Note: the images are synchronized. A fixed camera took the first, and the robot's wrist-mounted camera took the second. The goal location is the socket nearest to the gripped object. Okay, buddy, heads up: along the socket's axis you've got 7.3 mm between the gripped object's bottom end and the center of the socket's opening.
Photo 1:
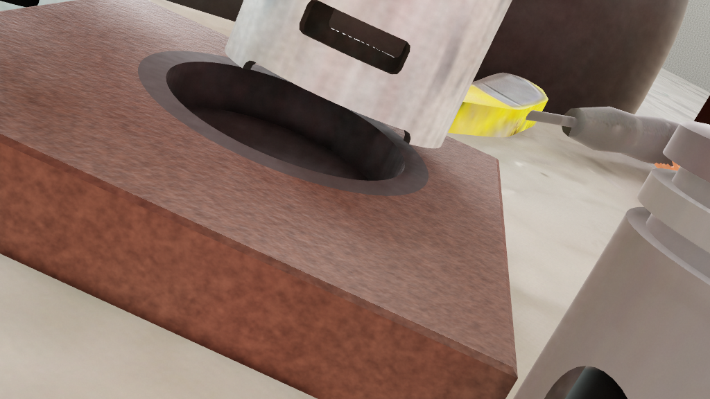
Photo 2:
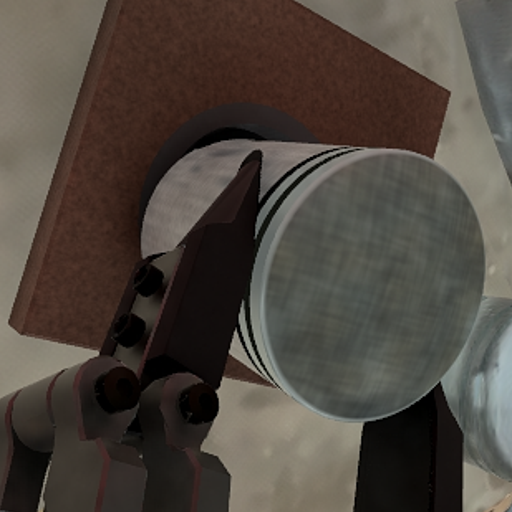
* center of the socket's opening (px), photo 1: x=290, y=116
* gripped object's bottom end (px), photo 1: x=335, y=95
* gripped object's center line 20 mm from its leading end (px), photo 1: x=369, y=17
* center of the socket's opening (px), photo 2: x=250, y=222
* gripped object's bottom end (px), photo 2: x=235, y=237
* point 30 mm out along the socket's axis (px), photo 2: x=306, y=225
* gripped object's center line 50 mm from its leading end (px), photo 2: x=332, y=271
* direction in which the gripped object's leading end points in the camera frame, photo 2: [-0.48, -0.18, 0.86]
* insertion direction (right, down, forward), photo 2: [-0.52, -0.08, 0.85]
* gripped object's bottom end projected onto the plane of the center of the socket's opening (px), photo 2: x=224, y=236
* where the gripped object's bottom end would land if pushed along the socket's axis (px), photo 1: x=324, y=122
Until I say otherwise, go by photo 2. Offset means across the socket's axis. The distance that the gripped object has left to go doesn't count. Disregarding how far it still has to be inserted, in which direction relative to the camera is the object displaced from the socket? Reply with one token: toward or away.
toward
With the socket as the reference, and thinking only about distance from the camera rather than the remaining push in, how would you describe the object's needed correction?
Further from the camera
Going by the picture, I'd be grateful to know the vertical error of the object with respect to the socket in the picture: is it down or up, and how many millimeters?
Down, 5.0 mm
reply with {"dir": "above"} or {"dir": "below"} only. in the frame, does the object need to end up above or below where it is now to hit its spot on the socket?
{"dir": "above"}
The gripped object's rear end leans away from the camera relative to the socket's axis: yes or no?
no
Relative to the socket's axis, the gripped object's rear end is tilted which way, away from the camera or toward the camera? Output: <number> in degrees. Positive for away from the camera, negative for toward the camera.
-2
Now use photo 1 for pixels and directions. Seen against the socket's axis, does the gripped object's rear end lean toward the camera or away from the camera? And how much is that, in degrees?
away, 6°
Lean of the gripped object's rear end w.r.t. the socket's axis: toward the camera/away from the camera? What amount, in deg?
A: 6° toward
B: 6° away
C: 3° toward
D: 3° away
B
